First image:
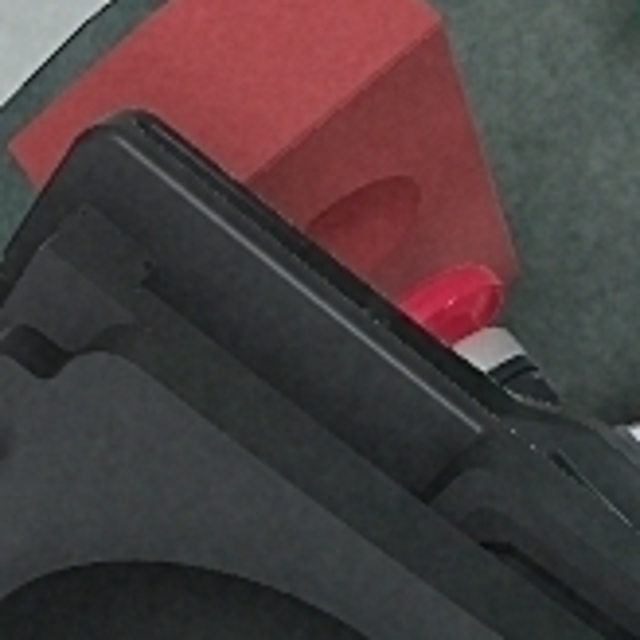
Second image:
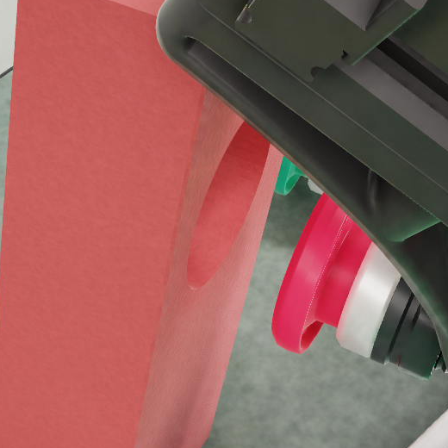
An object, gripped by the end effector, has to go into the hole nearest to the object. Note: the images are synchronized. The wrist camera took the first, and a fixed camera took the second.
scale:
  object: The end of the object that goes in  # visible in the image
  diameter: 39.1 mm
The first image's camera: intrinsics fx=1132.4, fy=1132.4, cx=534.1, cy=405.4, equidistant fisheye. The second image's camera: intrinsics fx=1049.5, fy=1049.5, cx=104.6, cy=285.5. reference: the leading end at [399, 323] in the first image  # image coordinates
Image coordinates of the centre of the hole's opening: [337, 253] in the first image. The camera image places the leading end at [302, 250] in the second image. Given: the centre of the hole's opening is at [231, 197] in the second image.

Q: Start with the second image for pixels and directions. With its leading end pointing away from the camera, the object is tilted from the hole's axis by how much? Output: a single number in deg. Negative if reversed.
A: 1
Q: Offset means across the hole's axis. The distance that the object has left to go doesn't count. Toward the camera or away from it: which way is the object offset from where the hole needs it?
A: Away
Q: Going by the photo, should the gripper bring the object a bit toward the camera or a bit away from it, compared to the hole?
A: A bit toward the camera, 3.4 mm.
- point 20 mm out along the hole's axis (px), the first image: [403, 330]
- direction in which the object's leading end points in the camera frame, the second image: [-0.87, -0.39, 0.31]
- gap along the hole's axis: 16.8 mm
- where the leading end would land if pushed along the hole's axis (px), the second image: [226, 220]
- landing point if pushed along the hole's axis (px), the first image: [345, 260]
